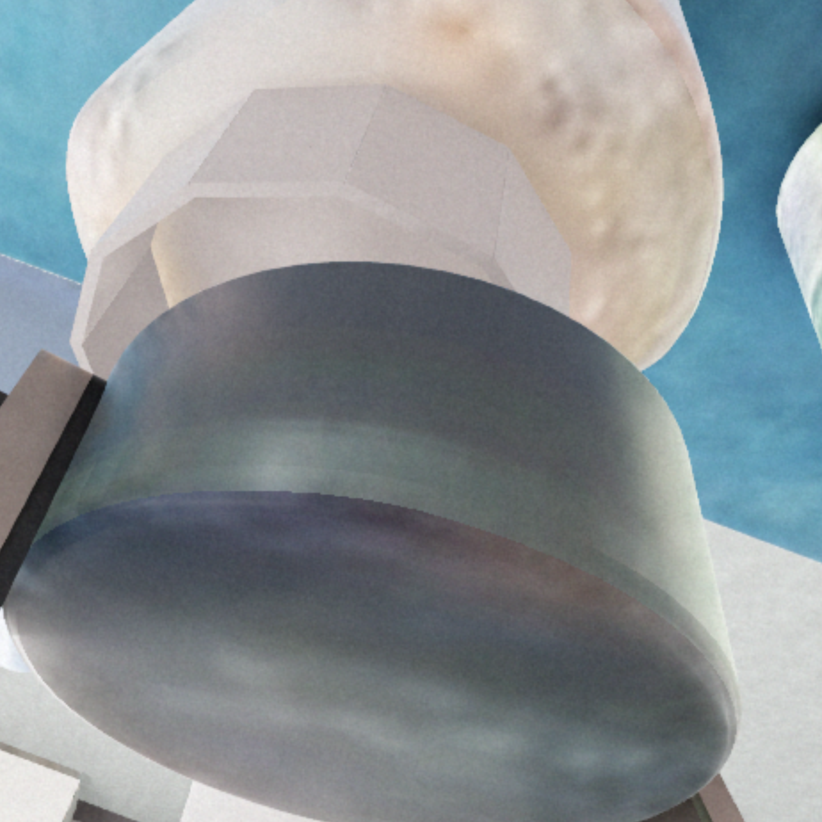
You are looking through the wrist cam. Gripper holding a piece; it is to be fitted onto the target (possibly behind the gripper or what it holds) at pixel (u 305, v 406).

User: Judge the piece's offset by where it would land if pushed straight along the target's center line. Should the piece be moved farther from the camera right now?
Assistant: No
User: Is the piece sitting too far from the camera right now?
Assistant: Yes
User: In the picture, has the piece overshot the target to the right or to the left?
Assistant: It has overshot to the right.
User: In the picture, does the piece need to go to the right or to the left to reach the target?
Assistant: It needs to go to the left.
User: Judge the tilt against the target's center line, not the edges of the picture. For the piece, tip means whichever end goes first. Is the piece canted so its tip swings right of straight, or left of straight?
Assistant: Left
